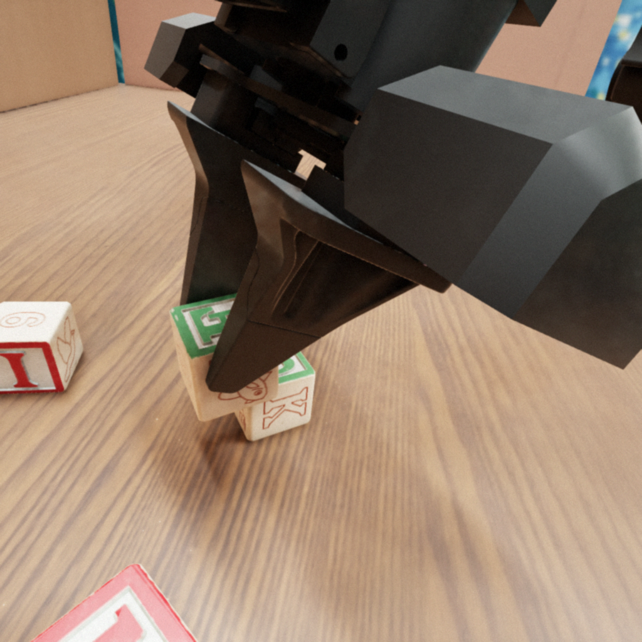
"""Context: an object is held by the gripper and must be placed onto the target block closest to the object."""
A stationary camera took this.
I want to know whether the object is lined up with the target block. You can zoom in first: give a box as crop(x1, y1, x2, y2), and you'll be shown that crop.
crop(40, 210, 400, 570)
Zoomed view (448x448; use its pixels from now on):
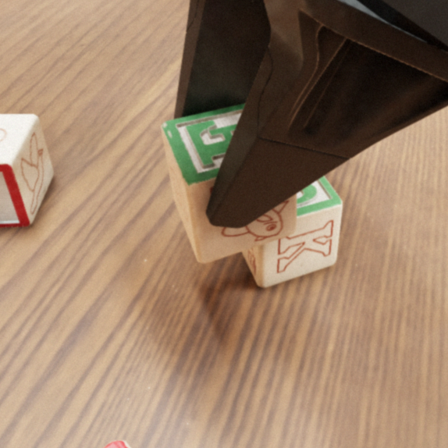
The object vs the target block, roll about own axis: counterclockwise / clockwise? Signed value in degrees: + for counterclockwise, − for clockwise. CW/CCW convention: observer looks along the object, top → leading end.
0
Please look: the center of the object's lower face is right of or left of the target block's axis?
Left
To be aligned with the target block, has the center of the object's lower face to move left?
No
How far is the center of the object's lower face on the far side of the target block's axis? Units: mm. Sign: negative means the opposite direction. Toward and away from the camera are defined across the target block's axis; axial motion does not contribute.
-16.3
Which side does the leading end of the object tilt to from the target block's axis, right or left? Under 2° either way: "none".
Right
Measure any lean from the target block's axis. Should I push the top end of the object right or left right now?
Right
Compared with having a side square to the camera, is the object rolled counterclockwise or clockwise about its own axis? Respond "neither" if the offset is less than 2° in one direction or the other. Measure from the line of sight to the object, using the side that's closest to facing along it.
Counterclockwise
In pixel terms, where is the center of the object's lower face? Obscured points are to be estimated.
(234, 215)
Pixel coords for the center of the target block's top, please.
(286, 186)
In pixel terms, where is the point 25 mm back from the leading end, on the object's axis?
(228, 152)
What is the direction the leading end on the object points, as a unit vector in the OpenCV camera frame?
[-0.05, 0.80, 0.60]
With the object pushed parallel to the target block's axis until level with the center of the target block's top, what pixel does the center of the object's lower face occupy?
(234, 221)
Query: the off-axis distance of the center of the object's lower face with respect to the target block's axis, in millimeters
23.2 mm
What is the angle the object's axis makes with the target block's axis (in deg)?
3°
